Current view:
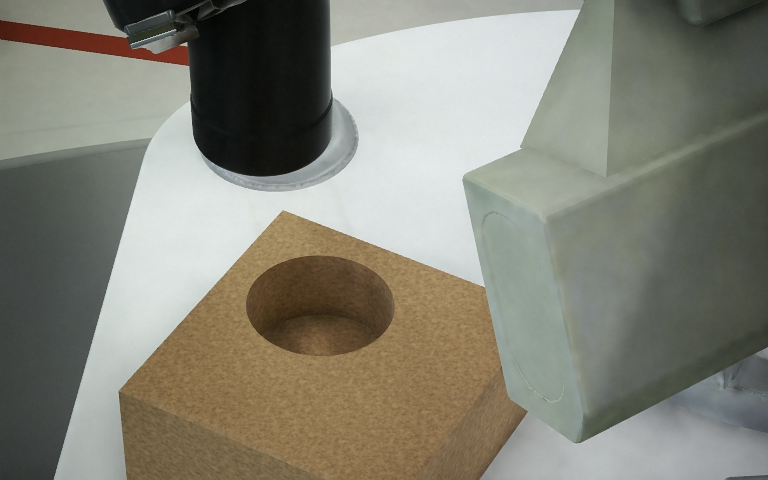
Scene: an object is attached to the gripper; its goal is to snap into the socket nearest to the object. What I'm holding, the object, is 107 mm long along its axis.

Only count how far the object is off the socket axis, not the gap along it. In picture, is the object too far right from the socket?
No
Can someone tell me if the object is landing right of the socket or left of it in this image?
It's landing left of it.
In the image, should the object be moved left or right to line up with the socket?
Right
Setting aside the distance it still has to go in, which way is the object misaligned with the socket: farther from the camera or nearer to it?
Farther
